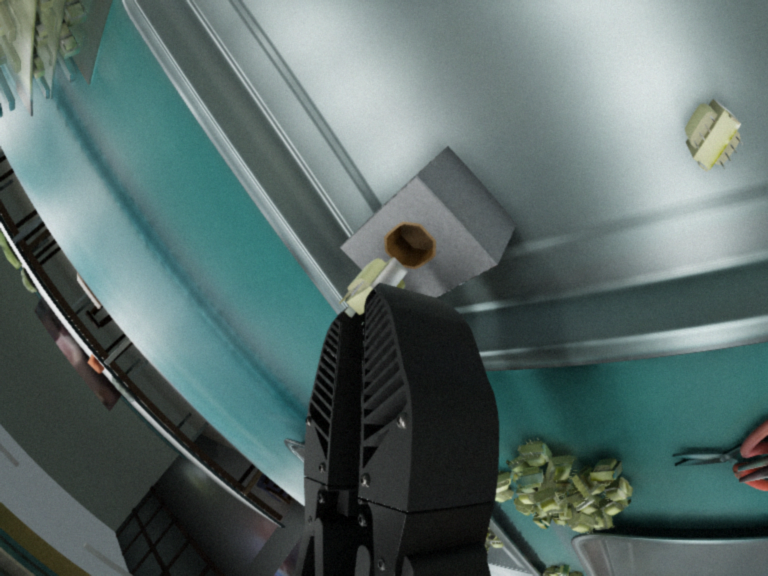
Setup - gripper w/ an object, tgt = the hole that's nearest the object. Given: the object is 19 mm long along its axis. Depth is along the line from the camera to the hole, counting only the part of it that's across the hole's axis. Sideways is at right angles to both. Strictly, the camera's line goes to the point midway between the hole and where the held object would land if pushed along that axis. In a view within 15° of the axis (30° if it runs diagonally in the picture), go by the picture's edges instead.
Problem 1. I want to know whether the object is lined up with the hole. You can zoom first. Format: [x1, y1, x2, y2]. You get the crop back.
[300, 190, 460, 350]
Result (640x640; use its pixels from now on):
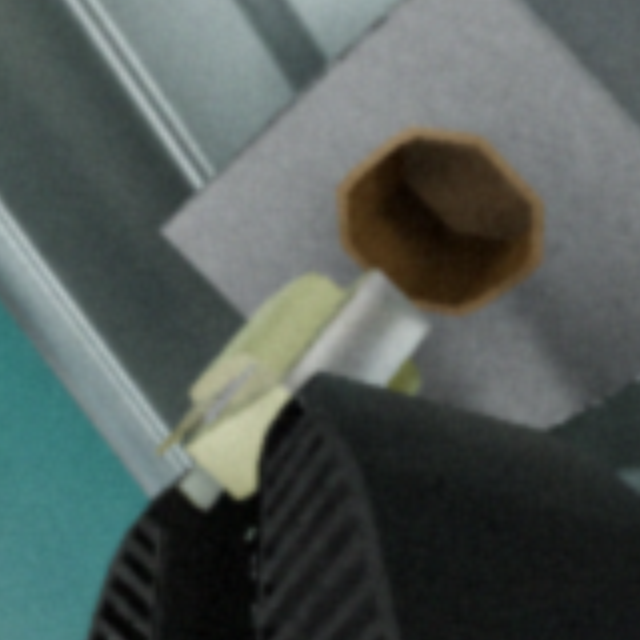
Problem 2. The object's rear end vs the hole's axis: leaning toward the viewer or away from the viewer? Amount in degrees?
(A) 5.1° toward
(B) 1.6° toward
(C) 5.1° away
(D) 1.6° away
C
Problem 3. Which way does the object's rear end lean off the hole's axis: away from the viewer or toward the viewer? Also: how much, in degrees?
Away, 5.1°
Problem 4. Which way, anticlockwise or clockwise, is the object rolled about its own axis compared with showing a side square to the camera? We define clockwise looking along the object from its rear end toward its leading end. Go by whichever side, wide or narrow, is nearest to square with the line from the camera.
Clockwise
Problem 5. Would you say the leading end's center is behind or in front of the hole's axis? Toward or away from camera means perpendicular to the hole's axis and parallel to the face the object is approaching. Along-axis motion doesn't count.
Behind
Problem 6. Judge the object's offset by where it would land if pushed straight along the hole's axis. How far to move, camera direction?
2 mm toward the camera.
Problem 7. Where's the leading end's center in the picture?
(351, 330)
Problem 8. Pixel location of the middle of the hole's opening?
(437, 224)
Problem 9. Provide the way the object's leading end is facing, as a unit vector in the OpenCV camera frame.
[0.51, -0.66, 0.55]
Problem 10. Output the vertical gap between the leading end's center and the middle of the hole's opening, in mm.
15 mm
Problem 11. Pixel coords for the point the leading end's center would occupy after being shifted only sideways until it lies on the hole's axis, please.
(359, 321)
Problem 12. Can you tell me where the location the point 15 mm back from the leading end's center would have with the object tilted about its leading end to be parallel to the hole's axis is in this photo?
(259, 444)
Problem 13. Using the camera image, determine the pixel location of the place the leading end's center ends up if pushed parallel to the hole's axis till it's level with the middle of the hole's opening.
(428, 234)
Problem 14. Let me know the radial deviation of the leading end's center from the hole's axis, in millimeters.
2 mm
